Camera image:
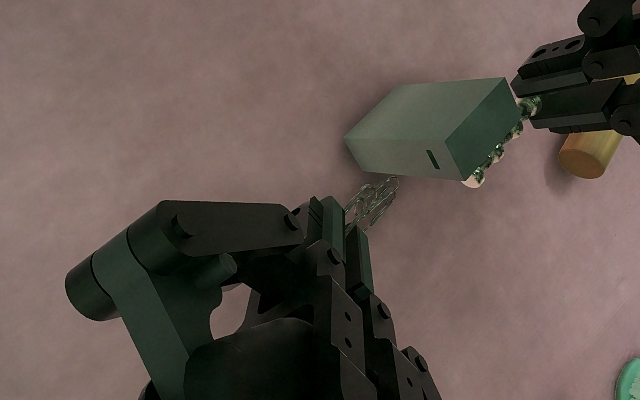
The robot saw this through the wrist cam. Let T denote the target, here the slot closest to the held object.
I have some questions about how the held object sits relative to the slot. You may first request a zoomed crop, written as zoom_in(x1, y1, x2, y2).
zoom_in(300, 90, 480, 270)
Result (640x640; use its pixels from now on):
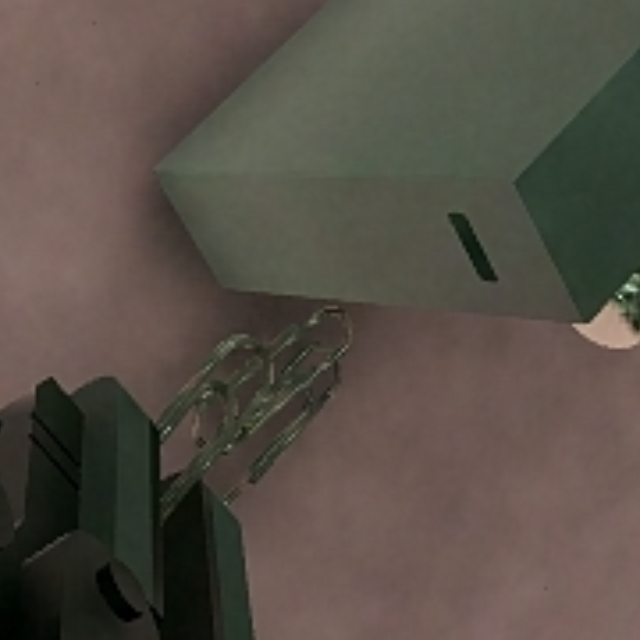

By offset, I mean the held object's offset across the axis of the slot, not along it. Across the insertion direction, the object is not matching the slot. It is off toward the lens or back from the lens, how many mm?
Toward the lens, 3.2 mm.

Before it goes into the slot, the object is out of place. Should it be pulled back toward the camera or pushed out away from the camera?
Pushed out

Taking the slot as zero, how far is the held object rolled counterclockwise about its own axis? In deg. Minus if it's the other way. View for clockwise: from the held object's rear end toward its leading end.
4

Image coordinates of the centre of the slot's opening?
(473, 247)

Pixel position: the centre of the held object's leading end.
(263, 347)

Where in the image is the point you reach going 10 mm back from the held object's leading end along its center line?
(204, 418)

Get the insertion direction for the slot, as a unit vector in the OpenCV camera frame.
[0.66, -0.65, 0.38]

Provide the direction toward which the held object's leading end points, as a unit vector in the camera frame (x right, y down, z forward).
[0.60, -0.71, 0.37]

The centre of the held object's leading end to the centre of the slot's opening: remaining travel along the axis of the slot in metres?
0.0269 m

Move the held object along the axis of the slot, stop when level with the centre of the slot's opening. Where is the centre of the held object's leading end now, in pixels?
(425, 180)

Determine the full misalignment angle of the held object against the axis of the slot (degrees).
4
